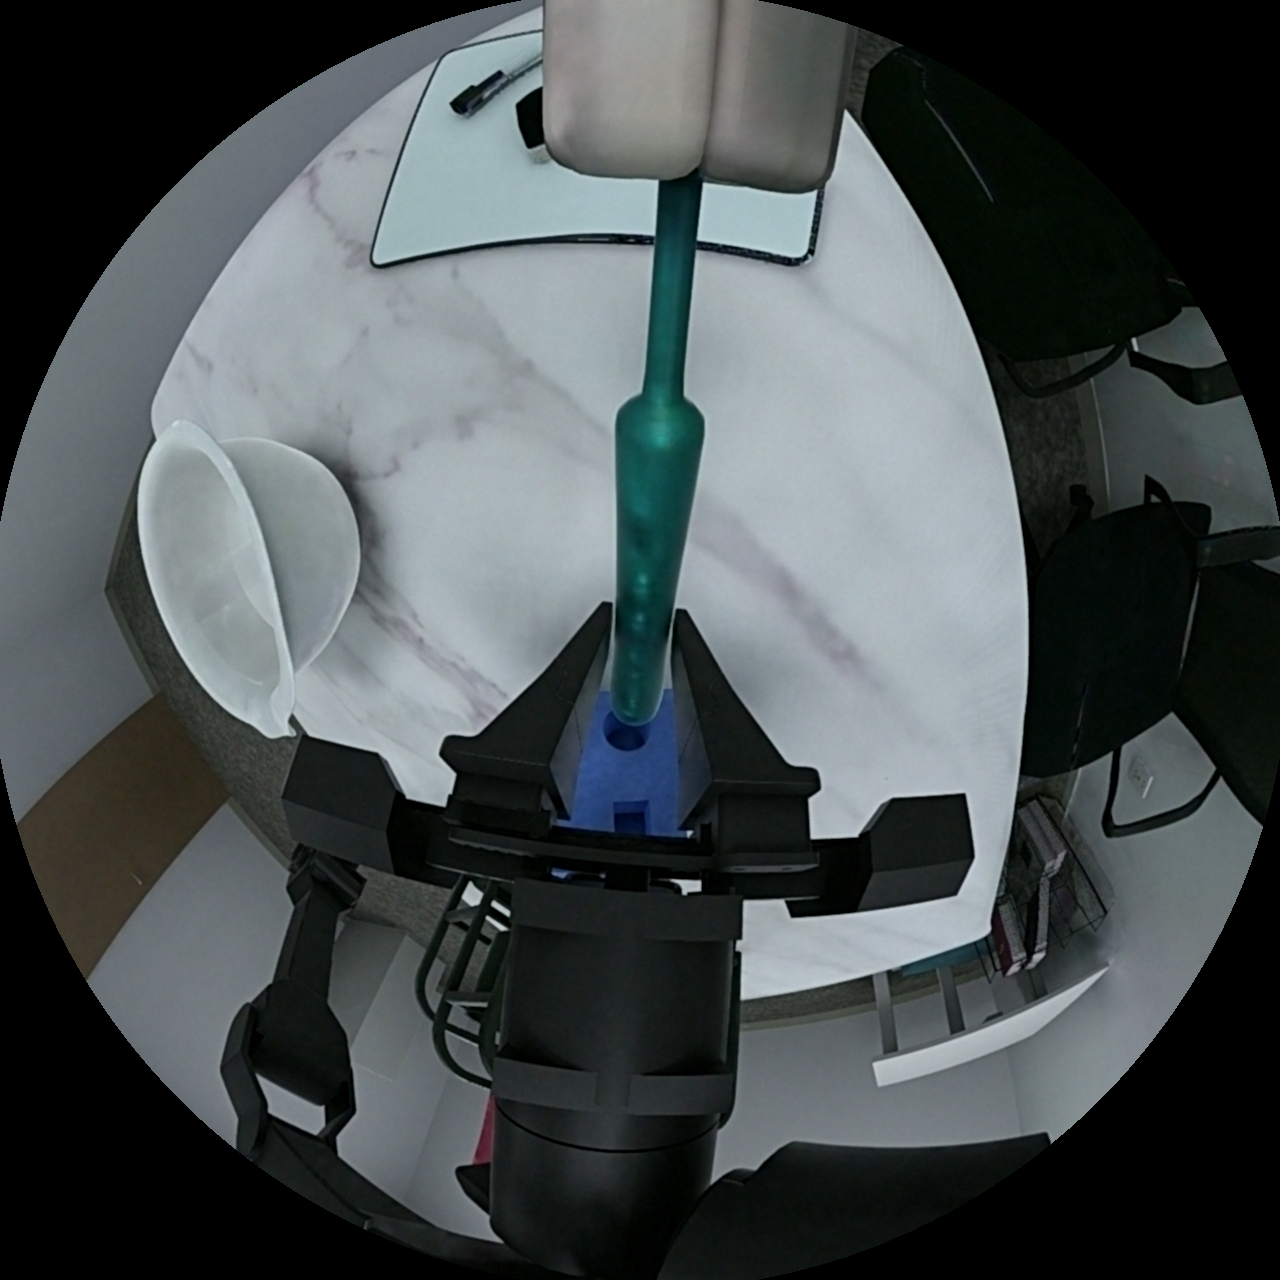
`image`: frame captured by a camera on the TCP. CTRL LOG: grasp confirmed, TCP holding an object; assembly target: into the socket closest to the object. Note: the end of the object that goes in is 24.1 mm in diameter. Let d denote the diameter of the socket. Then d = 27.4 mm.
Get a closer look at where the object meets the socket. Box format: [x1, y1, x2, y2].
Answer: [520, 590, 770, 840]
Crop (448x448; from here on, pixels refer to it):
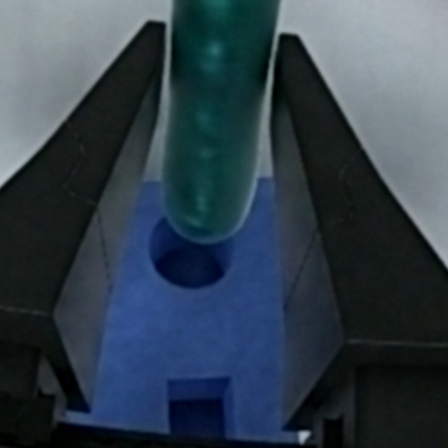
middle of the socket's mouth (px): x=191, y=247
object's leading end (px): x=205, y=207
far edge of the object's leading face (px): x=209, y=171
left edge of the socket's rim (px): x=148, y=242
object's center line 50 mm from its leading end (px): x=214, y=113
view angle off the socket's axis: 21 deg
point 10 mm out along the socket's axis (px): x=192, y=235
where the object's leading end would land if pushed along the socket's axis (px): x=198, y=258
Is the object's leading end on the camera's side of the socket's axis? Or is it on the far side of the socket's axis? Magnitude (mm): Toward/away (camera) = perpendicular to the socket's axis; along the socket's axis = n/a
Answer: camera's side, 3 mm
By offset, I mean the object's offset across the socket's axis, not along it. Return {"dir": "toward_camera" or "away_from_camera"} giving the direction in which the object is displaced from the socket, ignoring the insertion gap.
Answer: {"dir": "toward_camera"}
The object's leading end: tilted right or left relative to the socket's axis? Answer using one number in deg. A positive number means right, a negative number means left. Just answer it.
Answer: +1
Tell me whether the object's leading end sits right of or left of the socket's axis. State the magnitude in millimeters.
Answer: right, 3 mm
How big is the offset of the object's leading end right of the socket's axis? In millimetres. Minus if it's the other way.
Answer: +3
